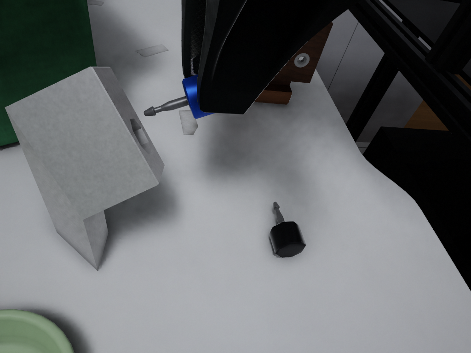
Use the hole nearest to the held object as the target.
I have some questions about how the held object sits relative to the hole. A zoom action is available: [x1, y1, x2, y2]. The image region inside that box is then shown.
[90, 50, 230, 190]
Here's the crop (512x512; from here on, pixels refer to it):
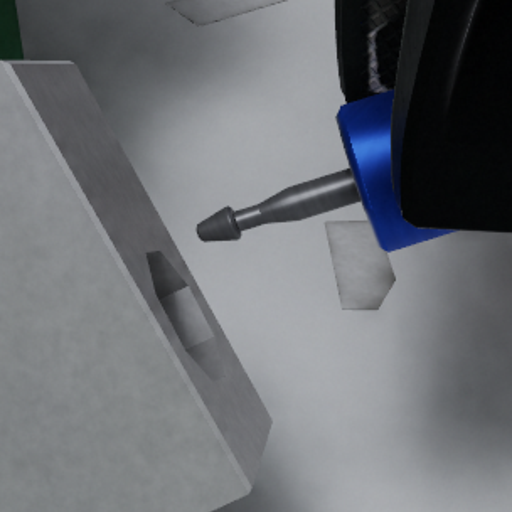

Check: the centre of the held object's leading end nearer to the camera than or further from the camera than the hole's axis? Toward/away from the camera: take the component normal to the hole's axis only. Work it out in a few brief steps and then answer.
Leading end at [198, 233], hole at [186, 316]
Gap along the axis ≈ 5.0 mm
Pushed straight in, it lands at [159, 252]
Its miss has a component of 6.0 px further from the camera
Scale that way ≈ 1.97 px/mm
Offset = 6.0 / 1.97 = 3.0 mm
Answer: Further

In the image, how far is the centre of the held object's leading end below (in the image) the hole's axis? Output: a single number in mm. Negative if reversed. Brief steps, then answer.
Leading end at [198, 233], hole at [186, 316]
Gap along the axis ≈ 5.0 mm
Pushed straight in, it lands at [159, 252]
Its miss has a component of 69.9 px toward the top of the picture
Scale that way ≈ 8.93 px/mm
Offset = 69.9 / 8.93 = 7.8 mm
Answer: -7.8
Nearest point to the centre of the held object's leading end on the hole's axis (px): [226, 297]
